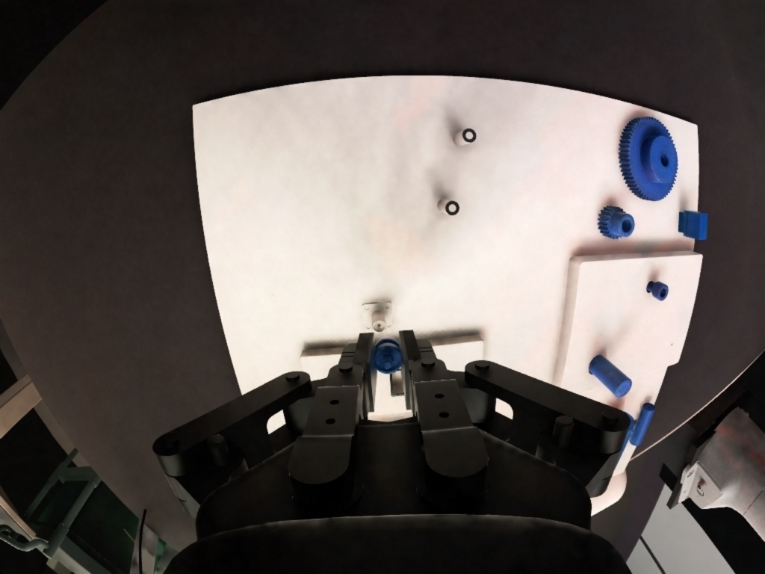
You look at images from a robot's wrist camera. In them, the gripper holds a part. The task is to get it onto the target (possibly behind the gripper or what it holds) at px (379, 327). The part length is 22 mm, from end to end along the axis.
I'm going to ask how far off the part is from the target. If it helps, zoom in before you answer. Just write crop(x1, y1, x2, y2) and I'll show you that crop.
crop(340, 310, 440, 410)
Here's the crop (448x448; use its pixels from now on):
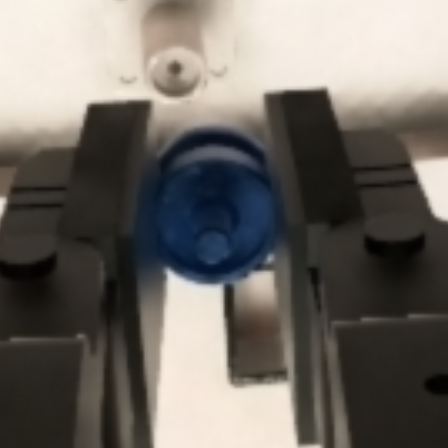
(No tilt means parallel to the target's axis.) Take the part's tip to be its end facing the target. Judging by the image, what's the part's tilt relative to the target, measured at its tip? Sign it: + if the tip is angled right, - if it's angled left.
3°
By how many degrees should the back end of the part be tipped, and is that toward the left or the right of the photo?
3°, toward the right.
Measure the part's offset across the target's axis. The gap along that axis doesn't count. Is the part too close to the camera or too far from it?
Too far
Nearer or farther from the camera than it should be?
farther
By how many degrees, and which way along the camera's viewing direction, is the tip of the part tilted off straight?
14° away from the camera
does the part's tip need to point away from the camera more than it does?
no
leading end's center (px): [214, 183]
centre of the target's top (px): [176, 75]
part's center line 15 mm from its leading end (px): [214, 222]
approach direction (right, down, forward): [-0.06, -0.30, 0.95]
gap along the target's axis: 24.5 mm
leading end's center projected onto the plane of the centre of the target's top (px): [199, 90]
